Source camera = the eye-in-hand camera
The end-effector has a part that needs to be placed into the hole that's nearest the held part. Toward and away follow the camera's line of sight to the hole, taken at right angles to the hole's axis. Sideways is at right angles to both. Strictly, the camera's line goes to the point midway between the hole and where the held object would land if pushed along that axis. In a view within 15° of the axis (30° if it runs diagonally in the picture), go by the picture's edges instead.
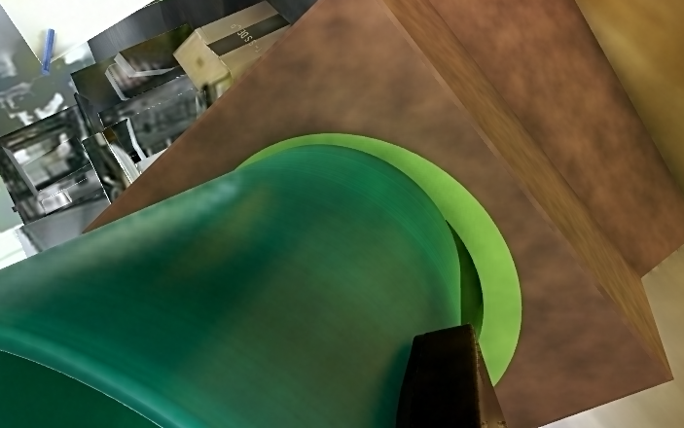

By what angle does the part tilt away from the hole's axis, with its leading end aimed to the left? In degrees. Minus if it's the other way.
1
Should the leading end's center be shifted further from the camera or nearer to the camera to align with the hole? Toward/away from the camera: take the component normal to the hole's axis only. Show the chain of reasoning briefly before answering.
Leading end at [335, 259], hole at [344, 295]
Gap along the axis ≈ 7.0 mm
Pushed straight in, it lands at [344, 246]
Its miss has a component of 40.5 px nearer to the camera
Scale that way ≈ 3.42 px/mm
Offset = 40.5 / 3.42 = 11.8 mm
So: Further
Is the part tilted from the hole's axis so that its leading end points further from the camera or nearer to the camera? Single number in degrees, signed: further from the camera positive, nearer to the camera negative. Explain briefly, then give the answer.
If it were straight, the part would be seen about 33° from end-on
It's seen about 34° from end-on
Its back end leans 34 - 33 = 1° further from the camera, so its leading end points nearer to the camera
So: -1
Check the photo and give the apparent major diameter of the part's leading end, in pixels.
245 px
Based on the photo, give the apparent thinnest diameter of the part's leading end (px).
203 px
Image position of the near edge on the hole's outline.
[413, 192]
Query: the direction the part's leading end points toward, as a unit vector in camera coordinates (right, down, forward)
[0.34, -0.36, 0.87]
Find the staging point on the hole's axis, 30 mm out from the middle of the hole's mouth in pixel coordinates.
[299, 369]
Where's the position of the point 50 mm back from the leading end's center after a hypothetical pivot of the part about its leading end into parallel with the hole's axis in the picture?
[230, 407]
